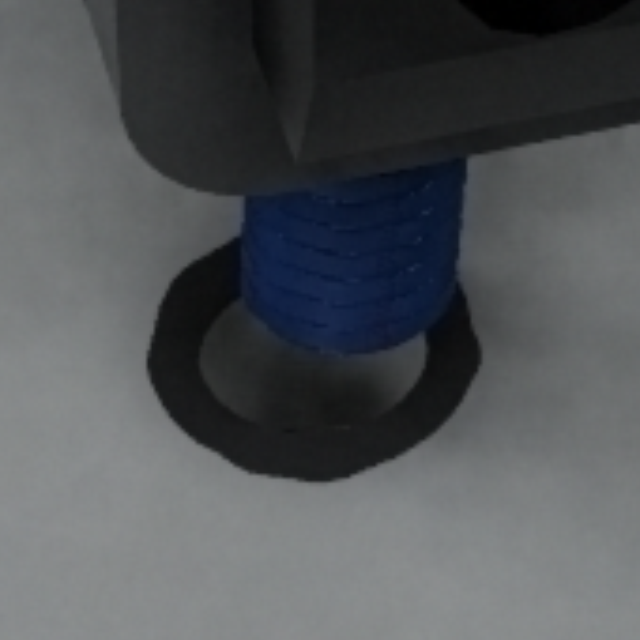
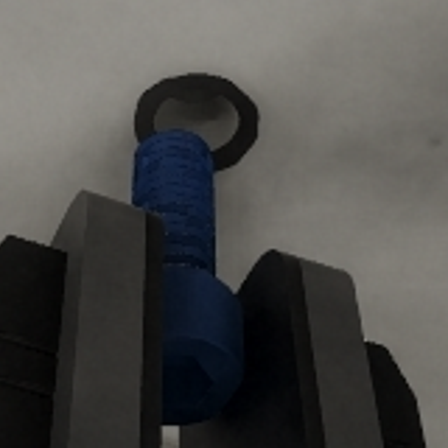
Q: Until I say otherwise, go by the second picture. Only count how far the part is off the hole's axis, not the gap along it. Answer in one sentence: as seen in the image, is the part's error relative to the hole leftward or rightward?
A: Its error is leftward.
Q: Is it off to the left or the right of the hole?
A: left
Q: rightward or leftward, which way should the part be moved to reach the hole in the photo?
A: rightward
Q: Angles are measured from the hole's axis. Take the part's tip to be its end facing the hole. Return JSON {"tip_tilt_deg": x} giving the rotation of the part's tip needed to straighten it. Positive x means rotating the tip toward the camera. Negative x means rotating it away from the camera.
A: {"tip_tilt_deg": -4}
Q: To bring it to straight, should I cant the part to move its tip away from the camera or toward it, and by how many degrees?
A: Tip away from the camera, 4°
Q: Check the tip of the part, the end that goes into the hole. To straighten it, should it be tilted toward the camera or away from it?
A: Away from it
